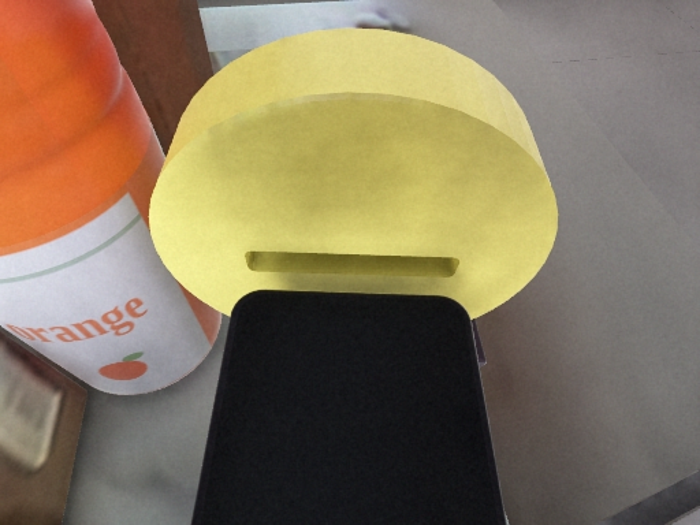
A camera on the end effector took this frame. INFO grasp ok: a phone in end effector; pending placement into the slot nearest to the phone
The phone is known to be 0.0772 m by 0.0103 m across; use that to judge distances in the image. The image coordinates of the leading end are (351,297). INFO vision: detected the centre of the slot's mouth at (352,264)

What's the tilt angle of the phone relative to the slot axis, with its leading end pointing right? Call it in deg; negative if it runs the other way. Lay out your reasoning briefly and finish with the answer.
Leading end at (351,297)
50 mm back along its center line: (350,457)
If it were straight, that would be at (350,457)
The difference has a component of 0.2 px right
At about 3.7 px/mm, that's 0.2 / 3.7 = 0.1 mm
Its back end leans asin(0.1 / 50) = 0° that way
So: 0

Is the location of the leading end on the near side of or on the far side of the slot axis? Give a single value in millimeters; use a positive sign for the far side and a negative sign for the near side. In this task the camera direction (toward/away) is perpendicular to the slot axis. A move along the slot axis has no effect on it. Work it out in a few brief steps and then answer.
Leading end at (351,297), slot at (352,264)
Gap along the axis ≈ 19.2 mm
Pushed straight in, it lands at (352,251)
Its miss has a component of 13.5 px to the near side
Scale that way ≈ 1.55 px/mm
Offset = 13.5 / 1.55 = 8.7 mm
So: -8.7
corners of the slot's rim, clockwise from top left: (243,250), (462,257), (453,277), (248,271)
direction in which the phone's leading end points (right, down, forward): [0.01, -0.82, 0.57]
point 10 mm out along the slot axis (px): (352,287)
